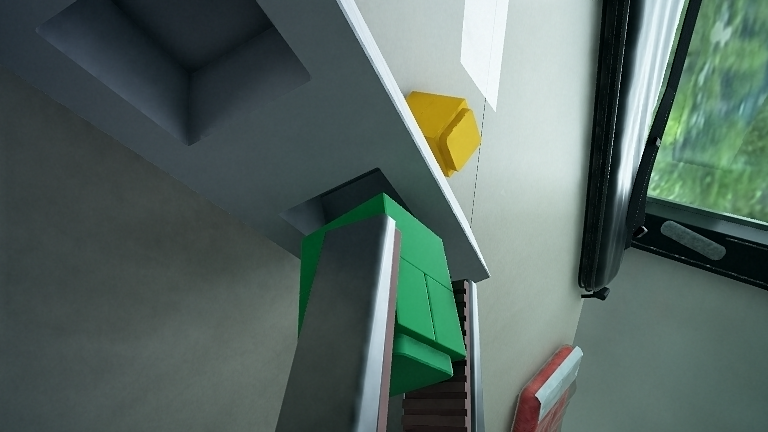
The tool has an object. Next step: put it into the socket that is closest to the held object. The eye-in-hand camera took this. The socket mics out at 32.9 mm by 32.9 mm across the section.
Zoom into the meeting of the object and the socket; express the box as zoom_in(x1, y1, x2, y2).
zoom_in(240, 80, 520, 360)
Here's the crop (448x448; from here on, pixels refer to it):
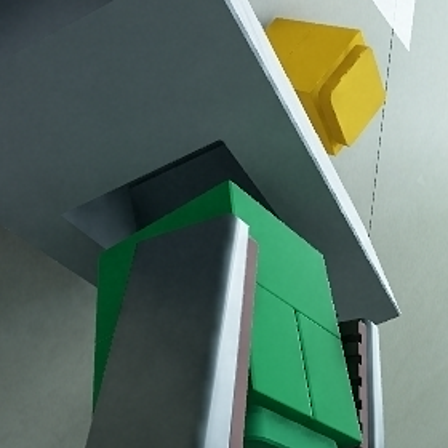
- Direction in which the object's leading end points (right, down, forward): [-0.09, -0.78, 0.62]
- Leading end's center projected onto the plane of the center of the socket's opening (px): [205, 223]
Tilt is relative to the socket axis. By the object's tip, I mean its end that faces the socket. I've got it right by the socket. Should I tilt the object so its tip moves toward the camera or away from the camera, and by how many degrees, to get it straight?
Tip toward the camera, 5°
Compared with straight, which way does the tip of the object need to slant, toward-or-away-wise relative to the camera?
Toward the camera
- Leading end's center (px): [213, 255]
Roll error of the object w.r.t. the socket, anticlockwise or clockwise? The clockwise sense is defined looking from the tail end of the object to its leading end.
Anticlockwise
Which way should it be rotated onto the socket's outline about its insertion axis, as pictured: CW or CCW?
CW
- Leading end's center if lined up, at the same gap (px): [187, 250]
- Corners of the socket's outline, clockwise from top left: [60, 214], [221, 138], [282, 221], [147, 280]
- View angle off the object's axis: 55°
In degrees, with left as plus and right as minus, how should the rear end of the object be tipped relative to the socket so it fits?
-8°
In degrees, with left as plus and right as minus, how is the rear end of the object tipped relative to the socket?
+8°
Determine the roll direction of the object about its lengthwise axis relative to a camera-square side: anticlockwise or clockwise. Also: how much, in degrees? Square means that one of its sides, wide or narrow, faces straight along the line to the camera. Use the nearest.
Anticlockwise, 35°
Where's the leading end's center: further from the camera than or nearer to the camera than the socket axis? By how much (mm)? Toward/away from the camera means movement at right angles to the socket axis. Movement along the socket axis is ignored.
Further, 4 mm
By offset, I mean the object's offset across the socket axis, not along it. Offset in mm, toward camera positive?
-4 mm
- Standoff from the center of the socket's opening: 8 mm
